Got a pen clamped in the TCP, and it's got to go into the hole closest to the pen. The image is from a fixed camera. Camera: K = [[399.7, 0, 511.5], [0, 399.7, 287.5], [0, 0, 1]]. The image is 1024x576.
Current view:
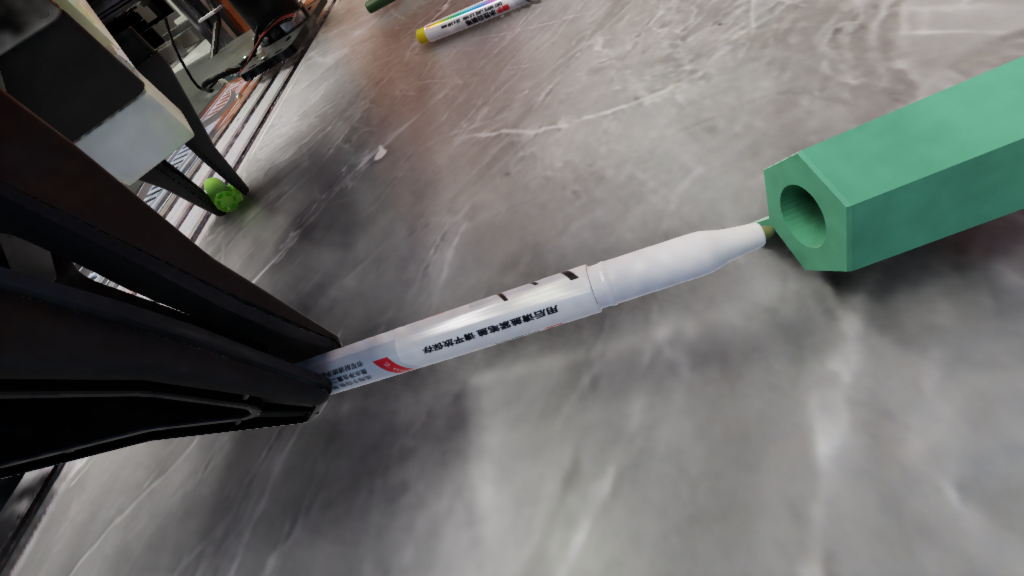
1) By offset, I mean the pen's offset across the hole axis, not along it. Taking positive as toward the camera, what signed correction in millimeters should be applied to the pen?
+2.6 mm
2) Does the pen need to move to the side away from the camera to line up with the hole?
No
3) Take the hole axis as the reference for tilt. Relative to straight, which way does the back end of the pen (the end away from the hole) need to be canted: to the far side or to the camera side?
Camera side
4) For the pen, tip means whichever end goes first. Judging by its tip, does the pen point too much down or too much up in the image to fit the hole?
down
